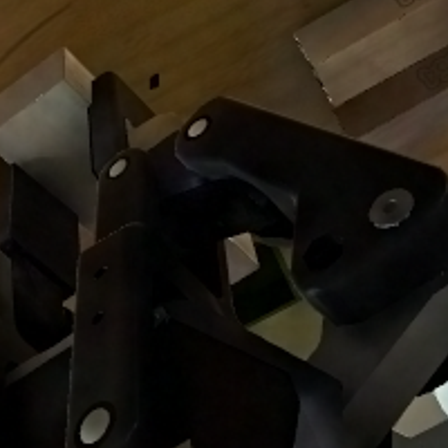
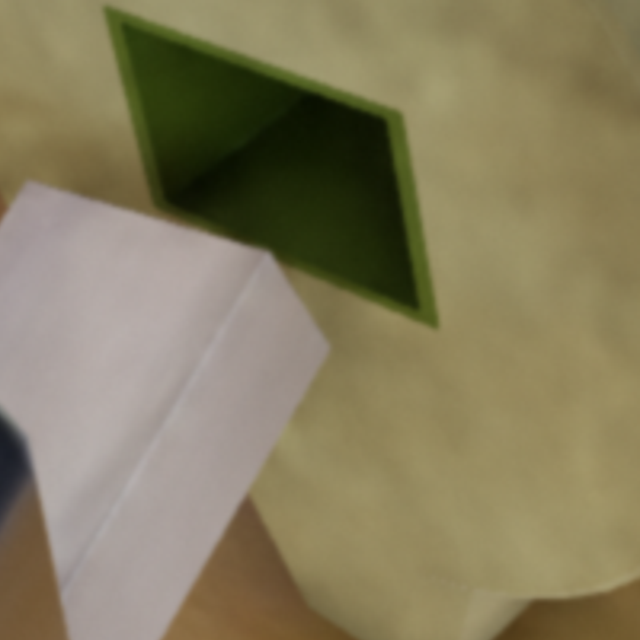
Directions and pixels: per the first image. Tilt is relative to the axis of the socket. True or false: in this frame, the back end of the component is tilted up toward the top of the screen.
True
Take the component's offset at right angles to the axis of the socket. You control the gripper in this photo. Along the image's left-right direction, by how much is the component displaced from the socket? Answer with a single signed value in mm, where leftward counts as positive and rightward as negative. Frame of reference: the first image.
+0.7 mm
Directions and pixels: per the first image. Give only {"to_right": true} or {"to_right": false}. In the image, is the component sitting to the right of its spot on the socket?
{"to_right": false}
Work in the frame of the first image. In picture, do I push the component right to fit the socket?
Yes
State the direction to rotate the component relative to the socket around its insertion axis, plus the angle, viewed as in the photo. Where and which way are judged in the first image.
counterclockwise, 2°
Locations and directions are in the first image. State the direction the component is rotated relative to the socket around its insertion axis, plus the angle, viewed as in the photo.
clockwise, 2°
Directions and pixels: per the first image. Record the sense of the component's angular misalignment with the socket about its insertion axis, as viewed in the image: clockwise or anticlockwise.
clockwise
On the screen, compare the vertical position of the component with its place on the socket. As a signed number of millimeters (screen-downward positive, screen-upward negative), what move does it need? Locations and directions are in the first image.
+2.5 mm
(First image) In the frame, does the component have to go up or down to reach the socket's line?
It has to go down in the frame.
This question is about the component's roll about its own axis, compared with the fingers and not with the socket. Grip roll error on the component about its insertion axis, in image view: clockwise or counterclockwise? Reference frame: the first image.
clockwise
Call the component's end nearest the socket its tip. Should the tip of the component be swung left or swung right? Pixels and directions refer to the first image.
It should be swung left.
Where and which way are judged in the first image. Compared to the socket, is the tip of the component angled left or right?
Right.
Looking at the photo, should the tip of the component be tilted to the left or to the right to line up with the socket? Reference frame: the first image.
To the left.
